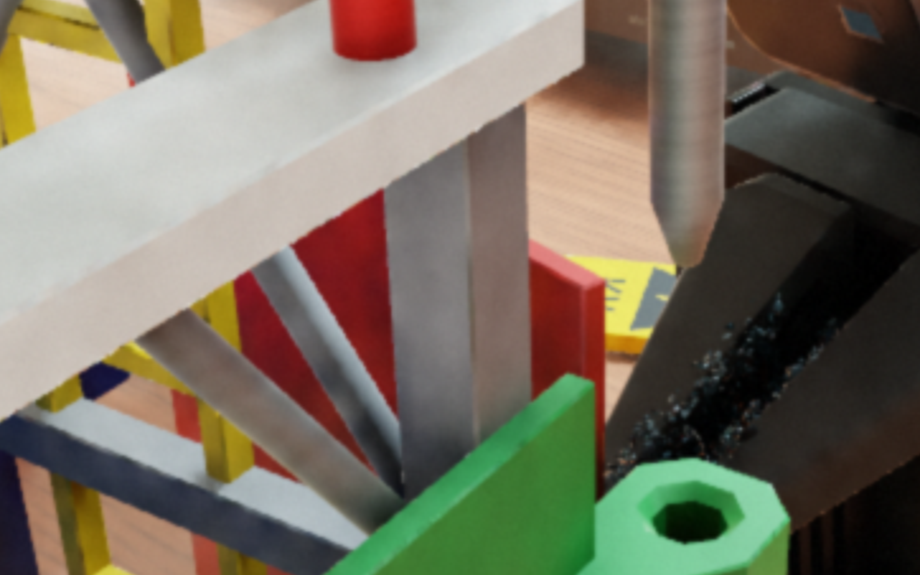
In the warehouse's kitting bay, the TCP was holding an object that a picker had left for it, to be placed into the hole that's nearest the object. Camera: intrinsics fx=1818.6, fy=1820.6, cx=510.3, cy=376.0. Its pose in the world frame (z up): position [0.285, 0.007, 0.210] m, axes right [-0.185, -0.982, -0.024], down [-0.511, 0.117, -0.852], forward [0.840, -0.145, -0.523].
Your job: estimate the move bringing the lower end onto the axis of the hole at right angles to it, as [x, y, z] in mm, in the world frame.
[-1.5, -0.6, 0.0]

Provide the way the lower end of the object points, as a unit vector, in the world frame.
[0.00, -0.03, -1.00]

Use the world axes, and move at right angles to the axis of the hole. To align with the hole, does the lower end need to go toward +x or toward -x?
-x

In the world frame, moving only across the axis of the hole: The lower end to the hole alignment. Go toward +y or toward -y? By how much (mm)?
-y, 1 mm

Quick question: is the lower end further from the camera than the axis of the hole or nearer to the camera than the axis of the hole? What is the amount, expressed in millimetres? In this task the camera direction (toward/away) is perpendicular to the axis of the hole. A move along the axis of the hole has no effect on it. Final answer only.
further, 1 mm

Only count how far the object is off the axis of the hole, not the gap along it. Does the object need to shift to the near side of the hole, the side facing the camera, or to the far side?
near
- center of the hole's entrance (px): (690, 512)
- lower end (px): (686, 263)
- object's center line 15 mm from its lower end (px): (686, 96)
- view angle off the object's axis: 62°
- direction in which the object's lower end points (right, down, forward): [0.05, 0.85, 0.53]
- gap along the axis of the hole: 25 mm
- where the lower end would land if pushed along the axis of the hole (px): (679, 503)
